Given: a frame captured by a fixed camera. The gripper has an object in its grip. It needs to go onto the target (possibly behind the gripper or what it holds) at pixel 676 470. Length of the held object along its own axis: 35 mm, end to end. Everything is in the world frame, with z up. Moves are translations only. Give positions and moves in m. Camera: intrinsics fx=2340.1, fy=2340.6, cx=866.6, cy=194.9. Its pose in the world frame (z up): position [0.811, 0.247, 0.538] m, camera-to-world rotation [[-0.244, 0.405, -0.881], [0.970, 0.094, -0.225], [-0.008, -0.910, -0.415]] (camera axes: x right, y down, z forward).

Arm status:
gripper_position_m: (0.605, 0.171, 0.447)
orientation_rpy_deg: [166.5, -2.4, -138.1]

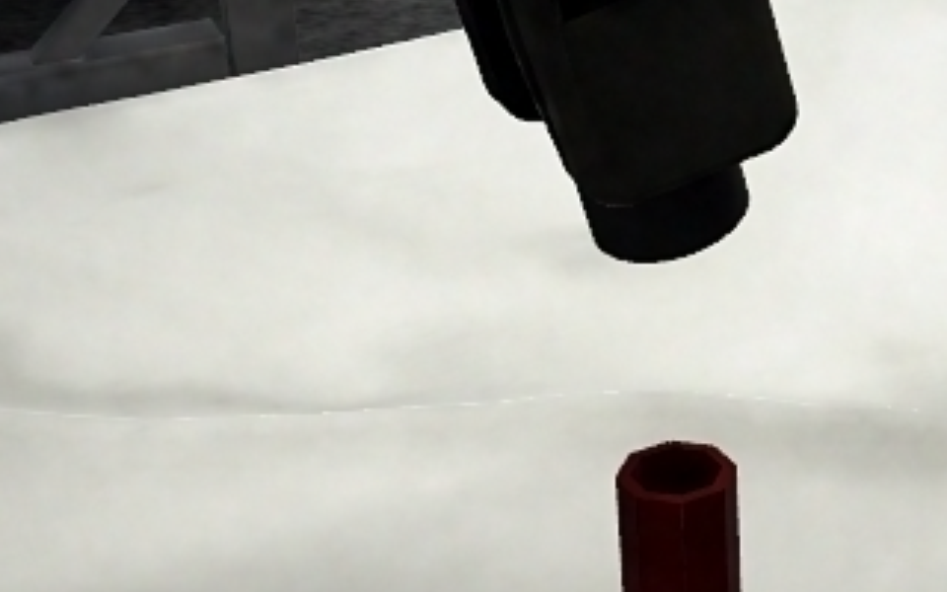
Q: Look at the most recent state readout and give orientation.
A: [166.5, -2.4, -138.1]

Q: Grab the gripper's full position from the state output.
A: (0.605, 0.171, 0.447)
